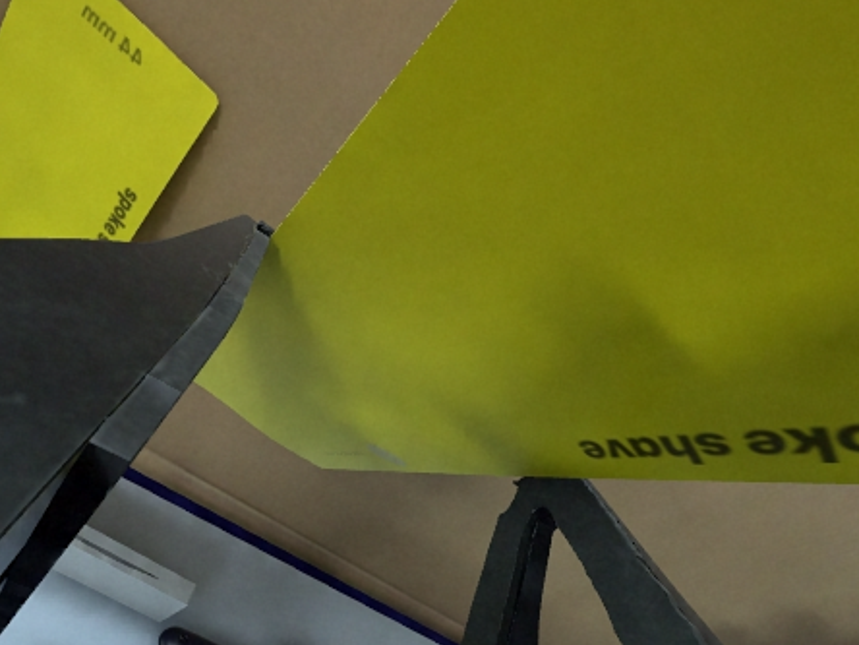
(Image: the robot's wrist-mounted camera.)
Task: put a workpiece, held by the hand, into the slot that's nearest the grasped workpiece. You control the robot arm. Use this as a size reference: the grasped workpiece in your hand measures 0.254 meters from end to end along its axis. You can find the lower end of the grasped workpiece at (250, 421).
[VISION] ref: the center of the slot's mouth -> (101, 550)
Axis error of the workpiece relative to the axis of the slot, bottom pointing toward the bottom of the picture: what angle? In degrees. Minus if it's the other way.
-32

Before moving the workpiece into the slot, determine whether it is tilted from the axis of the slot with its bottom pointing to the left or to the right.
Right

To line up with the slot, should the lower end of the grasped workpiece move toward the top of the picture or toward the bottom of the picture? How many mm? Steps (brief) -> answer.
Bottom at (250, 421), slot at (101, 550)
Gap along the axis ≈ 159.1 mm
Pushed straight in, it lands at (102, 553)
Its miss has a component of 2.0 px toward the bottom of the picture
Scale that way ≈ 1.67 px/mm
Offset = 2.0 / 1.67 = 1.2 mm
Answer: 1.2 mm up
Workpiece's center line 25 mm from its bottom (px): (268, 417)
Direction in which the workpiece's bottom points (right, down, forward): [-0.48, 0.05, 0.87]
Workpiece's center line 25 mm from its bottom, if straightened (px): (285, 390)
